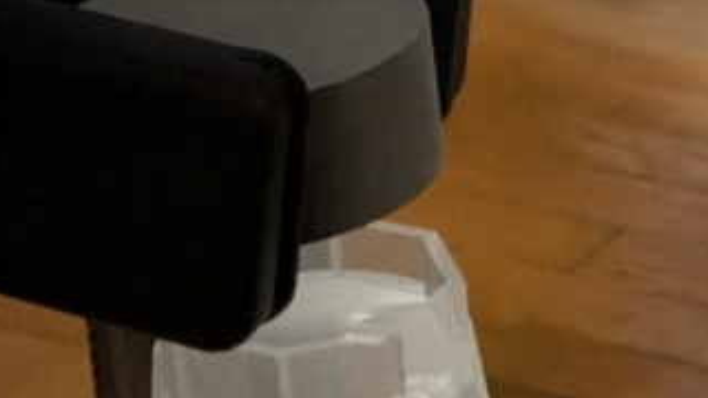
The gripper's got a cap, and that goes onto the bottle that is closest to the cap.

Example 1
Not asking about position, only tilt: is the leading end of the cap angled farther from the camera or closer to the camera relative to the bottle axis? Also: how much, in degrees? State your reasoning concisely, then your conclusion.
If it were straight, the cap would be seen about 65° from end-on
It's seen about 66° from end-on
Its upper end leans 66 - 65 = 1° farther from the camera, so its leading end points closer to the camera
Answer: closer, 1 degree
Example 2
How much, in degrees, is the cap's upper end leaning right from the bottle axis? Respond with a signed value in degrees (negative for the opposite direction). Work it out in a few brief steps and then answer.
Leading end at [253, 171]
10 mm back along its center line: [236, 53]
If it were straight, that would be at [241, 53]
The difference has a component of 4.5 px left
At about 13.29 px/mm, that's 4.5 / 13.29 = 0.3 mm
Its upper end leans asin(0.3 / 10) = 2° that way, so its leading end points right
Answer: -2
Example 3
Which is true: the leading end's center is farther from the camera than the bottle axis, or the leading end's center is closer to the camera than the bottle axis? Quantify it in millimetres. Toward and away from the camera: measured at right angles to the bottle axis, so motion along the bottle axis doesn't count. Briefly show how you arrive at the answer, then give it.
Leading end at [253, 171], bottle at [307, 281]
Gap along the axis ≈ 8.8 mm
Pushed straight on, it lands at [263, 272]
Its miss has a component of 13.5 px farther from the camera
Scale that way ≈ 5.72 px/mm
Offset = 13.5 / 5.72 = 2.4 mm
Answer: farther, 2.4 mm
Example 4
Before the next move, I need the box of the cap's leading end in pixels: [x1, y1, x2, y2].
[60, 94, 444, 256]
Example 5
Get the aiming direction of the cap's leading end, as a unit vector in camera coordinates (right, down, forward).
[0.06, 0.91, 0.41]
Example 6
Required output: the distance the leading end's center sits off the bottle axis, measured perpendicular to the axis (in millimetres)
4.1 mm
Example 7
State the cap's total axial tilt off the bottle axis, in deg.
2 degrees
